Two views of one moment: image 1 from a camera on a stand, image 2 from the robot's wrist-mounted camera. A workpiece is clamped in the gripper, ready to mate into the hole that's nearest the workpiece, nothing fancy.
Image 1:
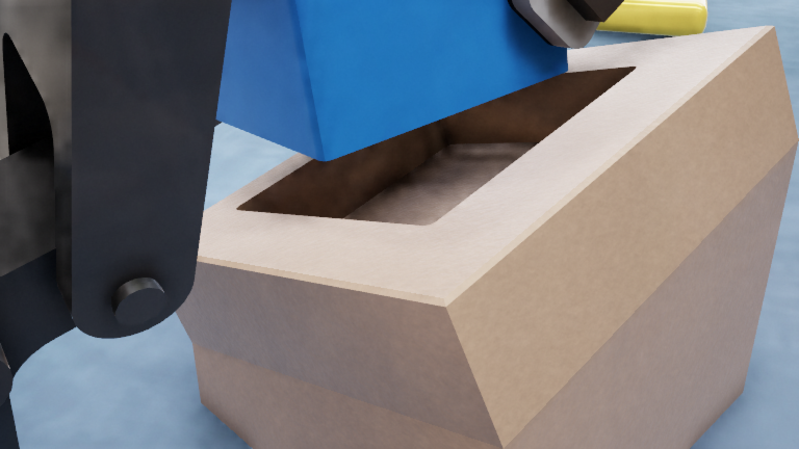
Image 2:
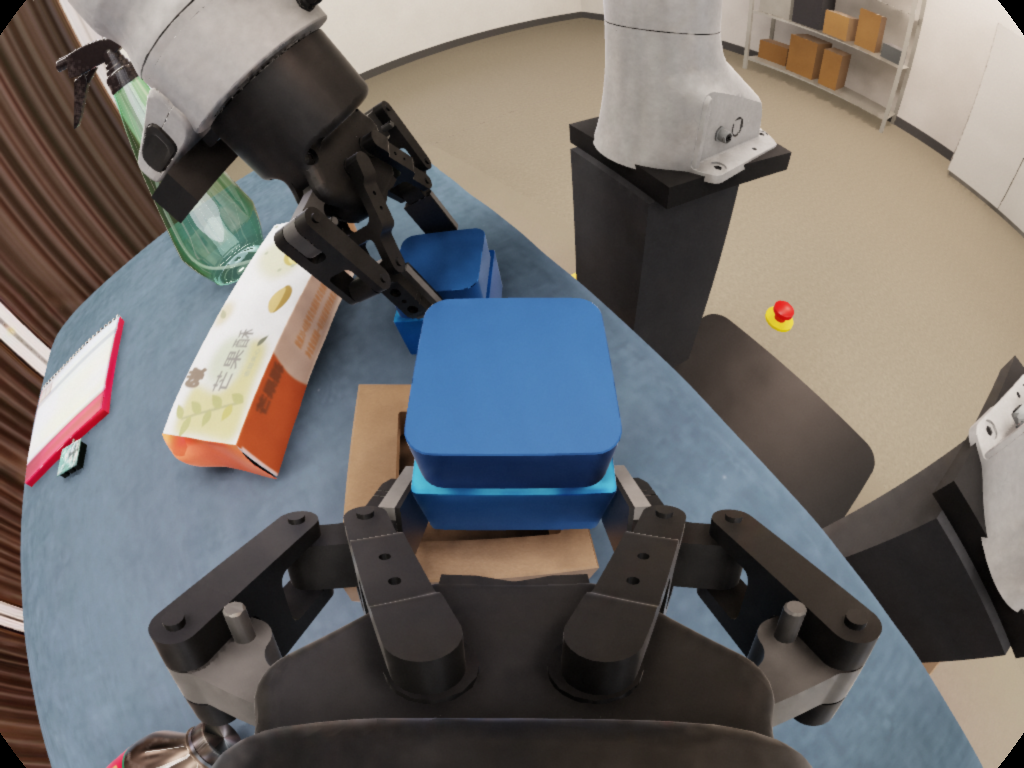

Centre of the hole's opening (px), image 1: (428, 140)
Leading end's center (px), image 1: (369, 89)
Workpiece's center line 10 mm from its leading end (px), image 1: (362, 45)
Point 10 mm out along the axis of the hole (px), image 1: (412, 98)
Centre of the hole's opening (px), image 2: (473, 469)
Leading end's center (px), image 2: (514, 456)
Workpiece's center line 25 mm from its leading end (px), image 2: (513, 424)
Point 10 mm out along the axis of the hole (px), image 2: (474, 455)
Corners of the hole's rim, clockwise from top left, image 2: (398, 411), (534, 410), (562, 533), (395, 541)
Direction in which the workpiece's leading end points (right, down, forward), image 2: [0.01, 0.59, 0.81]
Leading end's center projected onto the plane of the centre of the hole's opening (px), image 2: (509, 472)
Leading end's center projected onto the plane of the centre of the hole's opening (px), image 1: (388, 137)
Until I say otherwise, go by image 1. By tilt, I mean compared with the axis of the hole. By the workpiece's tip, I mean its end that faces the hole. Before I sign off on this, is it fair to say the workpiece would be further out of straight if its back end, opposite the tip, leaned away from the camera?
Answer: No
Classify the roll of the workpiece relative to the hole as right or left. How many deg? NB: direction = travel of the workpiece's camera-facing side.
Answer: 8° left
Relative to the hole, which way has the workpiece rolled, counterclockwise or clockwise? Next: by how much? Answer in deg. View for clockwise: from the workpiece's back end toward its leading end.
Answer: 8° clockwise
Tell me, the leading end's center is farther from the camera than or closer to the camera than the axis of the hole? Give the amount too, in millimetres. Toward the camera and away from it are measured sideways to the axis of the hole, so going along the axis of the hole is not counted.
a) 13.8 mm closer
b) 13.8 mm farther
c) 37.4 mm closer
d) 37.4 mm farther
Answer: b
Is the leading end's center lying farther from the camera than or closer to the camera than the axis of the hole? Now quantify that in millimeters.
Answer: 13.8 mm farther
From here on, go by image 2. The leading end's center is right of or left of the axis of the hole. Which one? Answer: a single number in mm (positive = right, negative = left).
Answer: 15.8
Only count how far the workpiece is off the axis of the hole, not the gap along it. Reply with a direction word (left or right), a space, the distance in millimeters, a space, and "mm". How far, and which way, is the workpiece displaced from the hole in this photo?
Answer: right 15.8 mm
